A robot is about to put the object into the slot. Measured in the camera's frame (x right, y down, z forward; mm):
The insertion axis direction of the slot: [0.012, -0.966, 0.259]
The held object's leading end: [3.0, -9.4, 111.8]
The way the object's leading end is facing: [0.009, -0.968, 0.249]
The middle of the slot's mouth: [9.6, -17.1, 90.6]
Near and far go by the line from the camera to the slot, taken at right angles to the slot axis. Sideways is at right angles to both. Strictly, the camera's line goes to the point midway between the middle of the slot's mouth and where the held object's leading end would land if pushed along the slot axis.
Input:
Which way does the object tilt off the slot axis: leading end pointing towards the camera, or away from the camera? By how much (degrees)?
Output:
towards, 1 deg
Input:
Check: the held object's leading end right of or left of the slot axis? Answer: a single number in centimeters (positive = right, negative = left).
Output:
-0.79
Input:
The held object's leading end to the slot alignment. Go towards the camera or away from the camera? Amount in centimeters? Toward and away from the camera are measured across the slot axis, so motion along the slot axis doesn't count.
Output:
towards, 2.20 cm
